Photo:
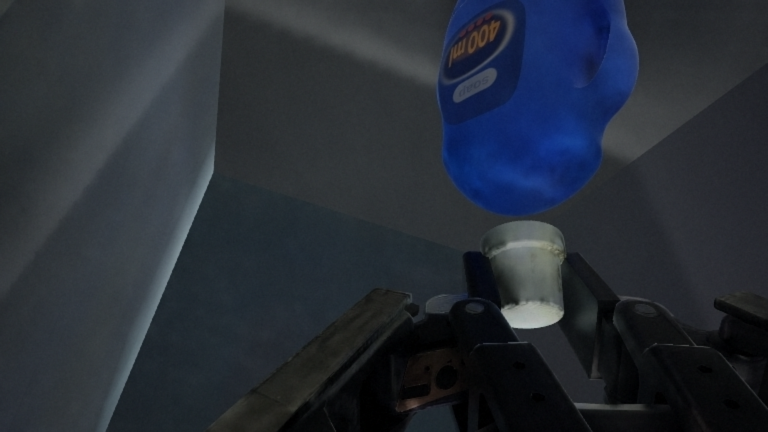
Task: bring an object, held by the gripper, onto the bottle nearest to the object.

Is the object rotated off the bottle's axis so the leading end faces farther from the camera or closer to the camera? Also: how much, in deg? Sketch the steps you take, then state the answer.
If it were straight, the object would be seen about 61° from end-on
It's seen about 60° from end-on
Its back end leans 61 - 60 = 1° closer to the camera, so its leading end points farther from the camera
So: farther, 1 deg

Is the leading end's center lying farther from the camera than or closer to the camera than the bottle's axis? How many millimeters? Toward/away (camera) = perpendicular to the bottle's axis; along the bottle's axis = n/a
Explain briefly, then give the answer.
Leading end at (520, 241), bottle at (522, 204)
Gap along the axis ≈ 13.7 mm
Pushed straight on, it lands at (522, 205)
Its miss has a component of 0.4 px farther from the camera
Scale that way ≈ 1.67 px/mm
Offset = 0.4 / 1.67 = 0.2 mm
So: farther, 0.2 mm

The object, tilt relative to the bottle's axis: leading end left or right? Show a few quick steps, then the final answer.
Leading end at (520, 241)
20 mm back along its center line: (527, 301)
If it were straight, that would be at (518, 301)
The difference has a component of 8.4 px right
At about 3.55 px/mm, that's 8.4 / 3.55 = 2.4 mm
Its back end leans asin(2.4 / 20) = 7° that way, so its leading end points left
So: left
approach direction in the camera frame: [0.16, -0.85, 0.50]
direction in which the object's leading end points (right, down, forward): [0.05, -0.83, 0.55]
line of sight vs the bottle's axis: 57 deg
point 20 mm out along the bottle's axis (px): (521, 259)
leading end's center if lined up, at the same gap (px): (521, 241)
